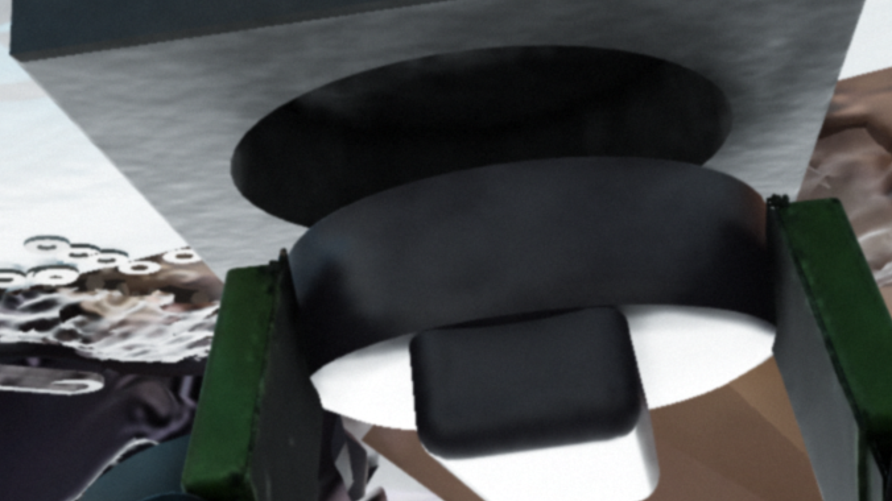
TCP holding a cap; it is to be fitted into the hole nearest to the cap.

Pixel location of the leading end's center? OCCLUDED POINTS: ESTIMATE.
(524, 245)
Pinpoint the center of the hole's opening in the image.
(480, 157)
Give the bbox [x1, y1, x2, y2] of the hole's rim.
[230, 45, 731, 239]
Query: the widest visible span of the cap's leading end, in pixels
484
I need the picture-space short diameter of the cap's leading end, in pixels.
148
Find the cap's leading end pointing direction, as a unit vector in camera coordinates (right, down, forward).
[-0.08, -0.89, 0.45]
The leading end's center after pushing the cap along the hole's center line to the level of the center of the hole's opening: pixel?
(516, 182)
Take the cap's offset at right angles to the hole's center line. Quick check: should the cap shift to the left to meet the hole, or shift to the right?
It should shift to the left.
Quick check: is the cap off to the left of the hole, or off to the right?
It's off to the right.
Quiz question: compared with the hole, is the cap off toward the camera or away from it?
Away from it
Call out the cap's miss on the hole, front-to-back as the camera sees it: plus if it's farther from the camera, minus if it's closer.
+10.5 mm
